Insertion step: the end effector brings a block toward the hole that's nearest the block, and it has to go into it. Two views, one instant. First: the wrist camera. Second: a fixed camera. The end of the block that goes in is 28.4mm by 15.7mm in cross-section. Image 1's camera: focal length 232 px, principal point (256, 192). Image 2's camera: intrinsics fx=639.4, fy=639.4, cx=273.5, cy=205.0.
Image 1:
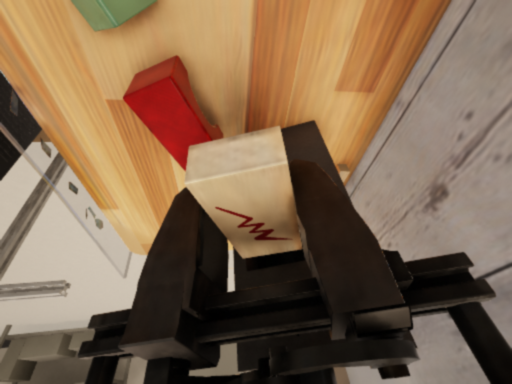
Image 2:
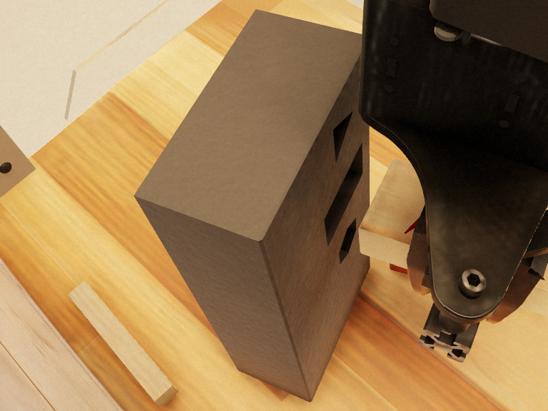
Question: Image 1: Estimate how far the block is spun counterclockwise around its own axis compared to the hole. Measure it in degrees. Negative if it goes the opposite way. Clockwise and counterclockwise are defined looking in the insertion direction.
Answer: -2

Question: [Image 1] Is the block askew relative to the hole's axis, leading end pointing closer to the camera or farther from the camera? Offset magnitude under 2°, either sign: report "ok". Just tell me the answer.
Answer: Farther

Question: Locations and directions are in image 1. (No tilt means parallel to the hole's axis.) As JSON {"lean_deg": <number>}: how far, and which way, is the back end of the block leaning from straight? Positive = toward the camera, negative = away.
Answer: {"lean_deg": 4}

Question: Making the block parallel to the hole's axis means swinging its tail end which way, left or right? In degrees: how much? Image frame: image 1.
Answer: 0°

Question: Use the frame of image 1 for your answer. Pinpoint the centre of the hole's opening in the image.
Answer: (274, 248)

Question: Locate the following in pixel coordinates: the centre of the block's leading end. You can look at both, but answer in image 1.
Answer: (270, 239)

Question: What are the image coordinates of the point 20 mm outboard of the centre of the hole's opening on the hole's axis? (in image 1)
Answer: (266, 230)

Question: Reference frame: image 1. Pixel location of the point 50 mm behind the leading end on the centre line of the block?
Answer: (244, 176)

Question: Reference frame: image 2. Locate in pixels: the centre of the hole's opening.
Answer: (344, 194)

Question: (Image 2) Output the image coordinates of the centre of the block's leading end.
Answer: (375, 205)

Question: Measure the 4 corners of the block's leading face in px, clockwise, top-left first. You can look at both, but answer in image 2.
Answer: (391, 157), (392, 185), (359, 253), (356, 227)

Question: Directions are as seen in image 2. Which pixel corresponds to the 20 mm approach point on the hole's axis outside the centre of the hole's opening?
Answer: (404, 214)

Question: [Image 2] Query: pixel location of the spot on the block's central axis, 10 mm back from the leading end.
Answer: (405, 214)

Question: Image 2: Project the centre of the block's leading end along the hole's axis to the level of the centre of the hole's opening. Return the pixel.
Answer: (344, 195)

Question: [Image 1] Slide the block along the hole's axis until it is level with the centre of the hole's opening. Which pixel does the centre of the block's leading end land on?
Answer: (274, 248)

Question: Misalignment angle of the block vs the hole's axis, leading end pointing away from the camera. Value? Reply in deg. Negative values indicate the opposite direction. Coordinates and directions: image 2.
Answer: 4

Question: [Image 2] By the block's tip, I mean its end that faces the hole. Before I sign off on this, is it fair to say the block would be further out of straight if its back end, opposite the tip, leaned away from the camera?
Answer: No
